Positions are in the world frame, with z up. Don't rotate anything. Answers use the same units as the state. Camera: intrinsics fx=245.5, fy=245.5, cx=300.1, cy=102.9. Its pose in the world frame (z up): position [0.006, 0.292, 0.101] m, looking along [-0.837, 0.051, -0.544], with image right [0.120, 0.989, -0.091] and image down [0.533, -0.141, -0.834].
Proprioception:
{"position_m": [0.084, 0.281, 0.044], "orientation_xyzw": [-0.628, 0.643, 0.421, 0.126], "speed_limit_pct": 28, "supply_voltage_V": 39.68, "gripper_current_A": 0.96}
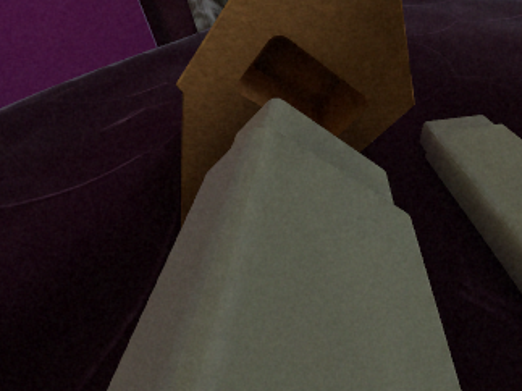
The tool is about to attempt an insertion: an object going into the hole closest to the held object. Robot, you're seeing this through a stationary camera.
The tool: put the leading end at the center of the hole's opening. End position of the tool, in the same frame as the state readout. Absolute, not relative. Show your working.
Now at [0.084, 0.281, 0.044]
Move by [-0.025, 0.002, 0.001]
x: 0.084 - 0.025 = 0.059
y: 0.281 + 0.002 = 0.283
z: 0.044 + 0.001 = 0.045
Answer: [0.059, 0.283, 0.045]
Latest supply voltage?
39.68 V
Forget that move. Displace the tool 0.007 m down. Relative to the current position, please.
[0.000, 0.000, -0.007]
